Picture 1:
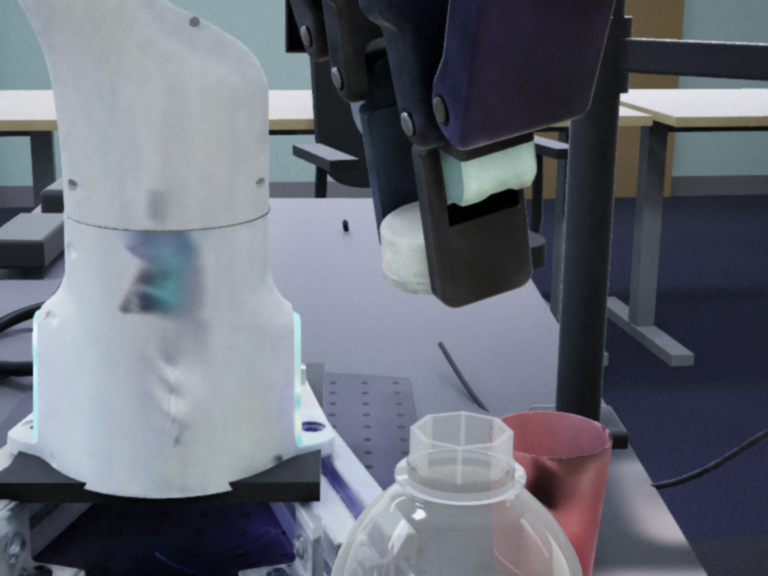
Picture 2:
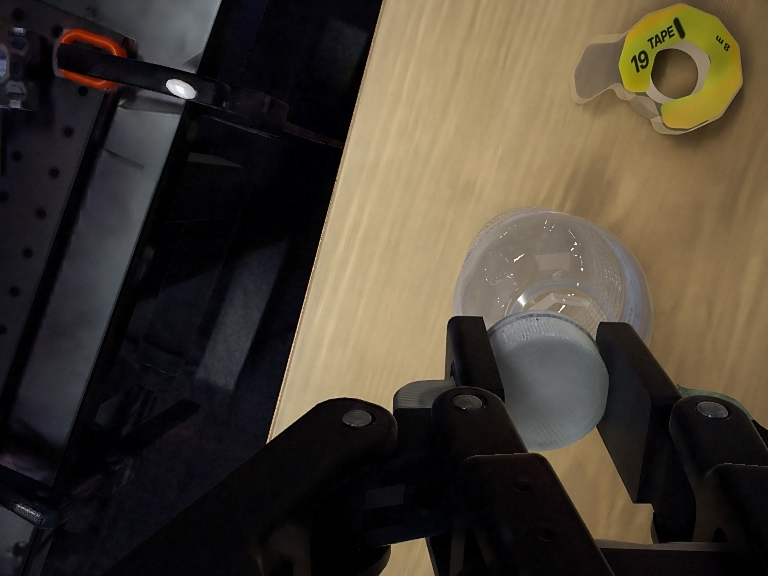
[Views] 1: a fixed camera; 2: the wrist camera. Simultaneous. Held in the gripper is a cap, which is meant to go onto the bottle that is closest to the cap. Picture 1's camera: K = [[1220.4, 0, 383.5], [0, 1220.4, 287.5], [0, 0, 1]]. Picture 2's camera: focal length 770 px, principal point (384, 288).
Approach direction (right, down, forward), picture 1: [-0.01, 0.97, 0.26]
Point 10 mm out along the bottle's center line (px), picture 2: (568, 347)
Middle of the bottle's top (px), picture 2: (564, 340)
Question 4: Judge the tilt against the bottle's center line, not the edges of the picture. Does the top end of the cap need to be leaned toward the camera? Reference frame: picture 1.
No
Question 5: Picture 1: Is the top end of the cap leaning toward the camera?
Yes
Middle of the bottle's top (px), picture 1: (461, 429)
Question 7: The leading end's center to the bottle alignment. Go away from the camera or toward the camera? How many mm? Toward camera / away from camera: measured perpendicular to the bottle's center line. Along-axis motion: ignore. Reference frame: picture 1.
Toward, 9 mm
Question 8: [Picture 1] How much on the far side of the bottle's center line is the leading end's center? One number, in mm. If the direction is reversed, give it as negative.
9
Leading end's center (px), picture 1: (445, 267)
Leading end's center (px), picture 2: (534, 369)
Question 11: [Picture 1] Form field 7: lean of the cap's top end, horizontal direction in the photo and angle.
Left, 7.8°
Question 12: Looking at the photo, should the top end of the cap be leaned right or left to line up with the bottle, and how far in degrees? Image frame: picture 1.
Right, 7.8°
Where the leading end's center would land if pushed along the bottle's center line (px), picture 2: (526, 338)
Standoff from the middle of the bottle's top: 36 mm
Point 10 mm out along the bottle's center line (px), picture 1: (462, 388)
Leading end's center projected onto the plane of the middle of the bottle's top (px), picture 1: (441, 415)
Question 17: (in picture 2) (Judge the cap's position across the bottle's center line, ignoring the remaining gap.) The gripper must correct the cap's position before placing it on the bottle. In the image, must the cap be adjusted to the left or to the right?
To the right
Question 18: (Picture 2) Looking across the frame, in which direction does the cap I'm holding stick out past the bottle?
To the left.
